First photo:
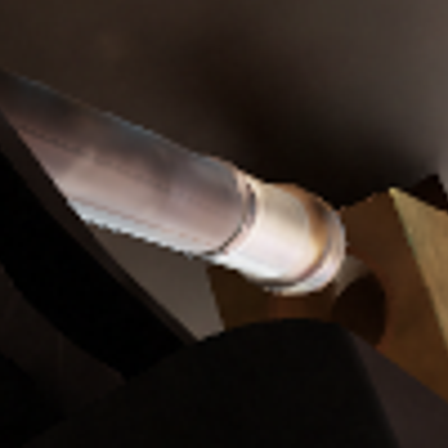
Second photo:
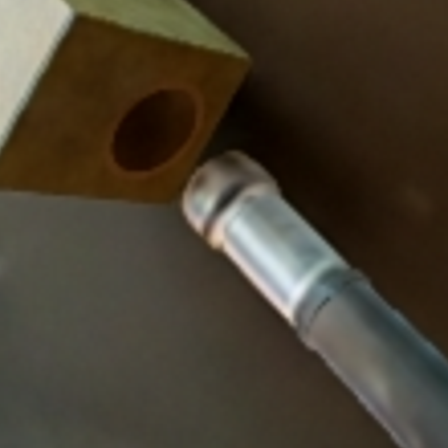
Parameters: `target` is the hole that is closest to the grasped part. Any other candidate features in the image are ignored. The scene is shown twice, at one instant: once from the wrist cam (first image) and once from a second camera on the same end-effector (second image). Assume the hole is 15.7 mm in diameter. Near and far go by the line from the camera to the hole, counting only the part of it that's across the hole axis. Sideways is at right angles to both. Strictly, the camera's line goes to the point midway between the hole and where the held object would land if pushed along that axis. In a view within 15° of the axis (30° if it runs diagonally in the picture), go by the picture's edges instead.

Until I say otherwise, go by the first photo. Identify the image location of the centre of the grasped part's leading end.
[301, 245]
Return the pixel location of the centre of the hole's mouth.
[331, 311]
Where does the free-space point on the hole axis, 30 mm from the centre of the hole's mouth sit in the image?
[239, 284]
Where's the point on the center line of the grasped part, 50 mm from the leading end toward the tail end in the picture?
[128, 178]
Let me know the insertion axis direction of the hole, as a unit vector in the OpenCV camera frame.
[0.50, 0.25, 0.83]
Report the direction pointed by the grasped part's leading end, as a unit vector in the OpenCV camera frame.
[0.50, 0.26, 0.83]
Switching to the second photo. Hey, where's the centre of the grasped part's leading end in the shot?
[213, 182]
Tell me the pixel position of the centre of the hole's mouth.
[155, 130]
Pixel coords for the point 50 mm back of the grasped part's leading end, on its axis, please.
[431, 410]
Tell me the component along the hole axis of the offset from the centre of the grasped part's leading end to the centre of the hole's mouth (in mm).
9.9 mm
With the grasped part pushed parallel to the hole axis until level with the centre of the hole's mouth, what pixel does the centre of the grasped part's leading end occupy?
[180, 148]
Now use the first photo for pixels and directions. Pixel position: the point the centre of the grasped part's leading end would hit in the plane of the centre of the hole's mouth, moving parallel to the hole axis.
[329, 255]
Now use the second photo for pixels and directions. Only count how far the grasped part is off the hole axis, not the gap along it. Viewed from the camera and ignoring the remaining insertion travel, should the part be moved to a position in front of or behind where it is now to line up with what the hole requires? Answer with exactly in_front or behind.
in_front
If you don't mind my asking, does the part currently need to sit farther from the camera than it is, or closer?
closer
